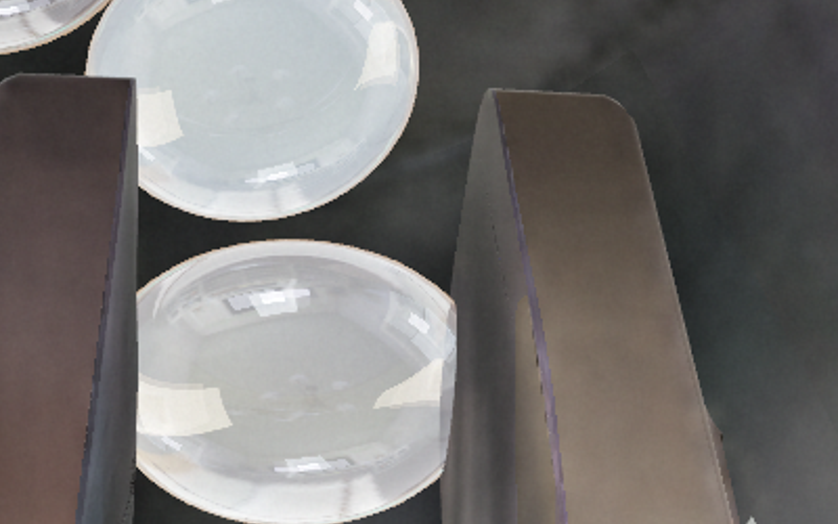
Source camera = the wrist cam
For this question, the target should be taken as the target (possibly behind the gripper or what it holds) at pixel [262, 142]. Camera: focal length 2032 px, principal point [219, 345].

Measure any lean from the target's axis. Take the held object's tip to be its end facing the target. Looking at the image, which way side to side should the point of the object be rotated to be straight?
Left
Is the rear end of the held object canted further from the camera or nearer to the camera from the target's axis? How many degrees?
further, 7°
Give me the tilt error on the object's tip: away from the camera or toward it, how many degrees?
Toward the camera, 7°
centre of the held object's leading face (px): [292, 329]
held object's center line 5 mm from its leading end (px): [291, 412]
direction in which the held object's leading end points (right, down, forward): [0.03, -0.81, 0.58]
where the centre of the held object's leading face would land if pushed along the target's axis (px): [263, 144]
